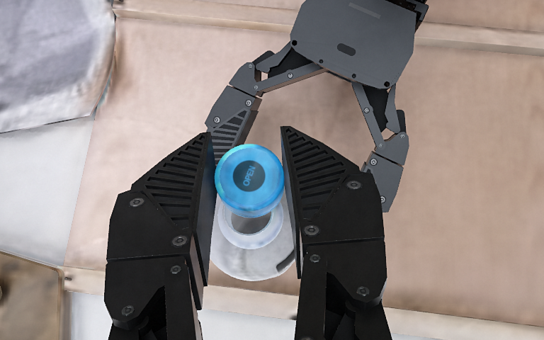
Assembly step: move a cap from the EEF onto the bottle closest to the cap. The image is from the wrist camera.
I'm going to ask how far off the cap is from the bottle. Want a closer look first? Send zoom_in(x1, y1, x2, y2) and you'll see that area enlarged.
zoom_in(180, 120, 330, 270)
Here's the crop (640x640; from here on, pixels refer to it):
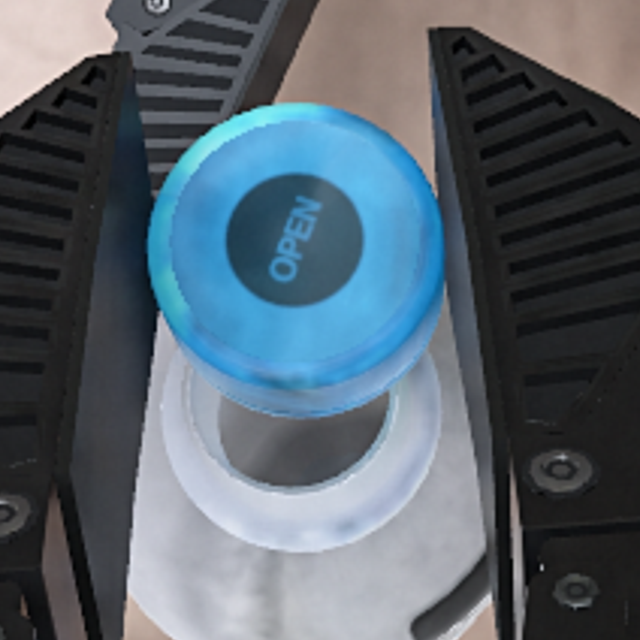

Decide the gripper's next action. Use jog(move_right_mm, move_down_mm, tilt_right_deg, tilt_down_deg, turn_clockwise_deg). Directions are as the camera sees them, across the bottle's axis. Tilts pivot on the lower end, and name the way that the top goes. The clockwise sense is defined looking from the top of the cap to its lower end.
jog(-1.4, 11.5, 0, 1, 0)
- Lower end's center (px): (303, 278)
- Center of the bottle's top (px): (292, 389)
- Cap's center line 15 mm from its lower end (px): (295, 244)
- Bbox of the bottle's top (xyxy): [180, 279, 405, 503]
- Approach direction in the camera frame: [0.01, 0.24, 0.97]

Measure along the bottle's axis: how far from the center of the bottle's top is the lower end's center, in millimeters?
Hard to tell when looking along the axis: about 0 to 18 mm. A look from the side would settle it.
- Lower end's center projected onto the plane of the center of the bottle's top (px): (306, 288)
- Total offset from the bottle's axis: 11.6 mm
